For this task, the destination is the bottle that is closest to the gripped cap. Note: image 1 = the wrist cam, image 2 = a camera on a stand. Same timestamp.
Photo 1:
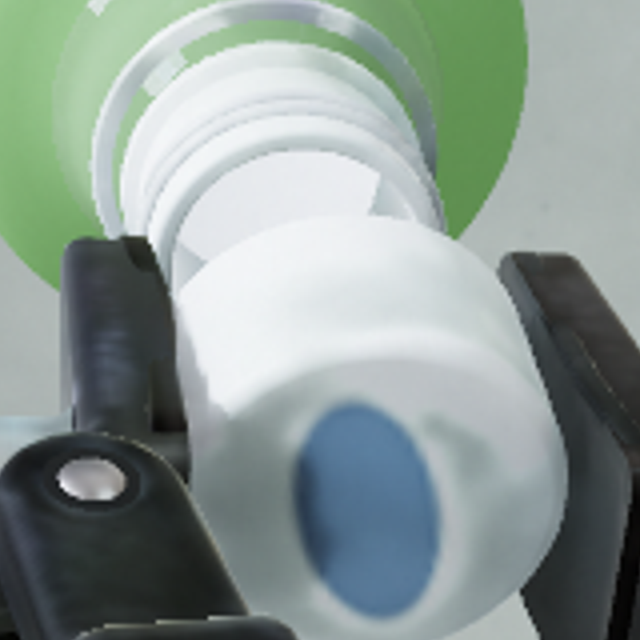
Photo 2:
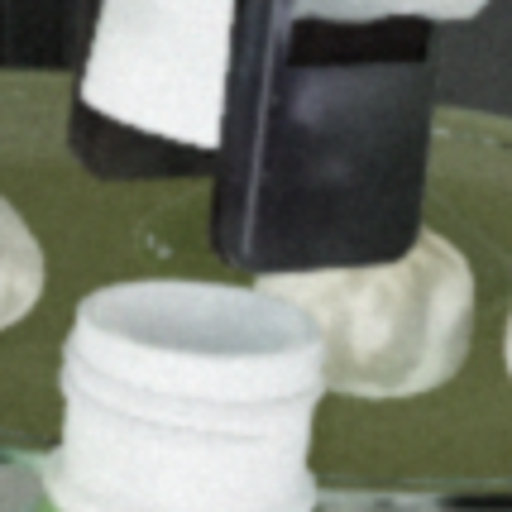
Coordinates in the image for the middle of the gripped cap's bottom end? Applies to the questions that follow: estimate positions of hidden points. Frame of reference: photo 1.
(334, 378)

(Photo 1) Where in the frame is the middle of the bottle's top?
(298, 270)

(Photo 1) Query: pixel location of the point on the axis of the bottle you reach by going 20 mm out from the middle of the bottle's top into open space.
(332, 375)

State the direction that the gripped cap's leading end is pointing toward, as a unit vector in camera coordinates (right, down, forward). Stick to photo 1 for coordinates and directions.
[-0.08, -0.55, 0.83]

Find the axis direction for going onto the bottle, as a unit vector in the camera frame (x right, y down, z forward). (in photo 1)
[-0.08, -0.43, 0.90]

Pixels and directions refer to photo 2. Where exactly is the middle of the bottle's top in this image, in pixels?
(201, 316)

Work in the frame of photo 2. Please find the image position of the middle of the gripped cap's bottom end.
(222, 124)

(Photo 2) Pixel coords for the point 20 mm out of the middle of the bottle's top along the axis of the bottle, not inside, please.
(223, 132)

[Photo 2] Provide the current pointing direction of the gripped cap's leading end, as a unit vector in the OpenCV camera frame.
[-0.24, 0.97, 0.06]

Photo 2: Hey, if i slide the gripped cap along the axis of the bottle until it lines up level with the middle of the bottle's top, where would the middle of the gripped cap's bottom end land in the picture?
(200, 316)

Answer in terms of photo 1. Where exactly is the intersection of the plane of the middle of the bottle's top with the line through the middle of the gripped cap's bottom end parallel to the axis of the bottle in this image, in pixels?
(297, 268)

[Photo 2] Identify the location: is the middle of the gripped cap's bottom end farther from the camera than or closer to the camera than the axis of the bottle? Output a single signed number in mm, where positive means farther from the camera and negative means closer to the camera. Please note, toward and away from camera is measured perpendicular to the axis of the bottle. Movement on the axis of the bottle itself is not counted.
0

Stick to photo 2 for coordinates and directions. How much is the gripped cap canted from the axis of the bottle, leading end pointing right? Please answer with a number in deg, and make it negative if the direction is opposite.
-6

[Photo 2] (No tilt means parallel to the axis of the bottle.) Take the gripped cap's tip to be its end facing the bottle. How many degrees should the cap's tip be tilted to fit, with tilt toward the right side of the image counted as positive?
6°

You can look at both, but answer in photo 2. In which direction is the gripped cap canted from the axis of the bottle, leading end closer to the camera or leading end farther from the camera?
closer

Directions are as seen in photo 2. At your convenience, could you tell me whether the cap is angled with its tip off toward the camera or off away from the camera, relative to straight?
Toward

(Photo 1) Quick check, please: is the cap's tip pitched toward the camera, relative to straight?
Yes

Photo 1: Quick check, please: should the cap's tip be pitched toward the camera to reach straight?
No
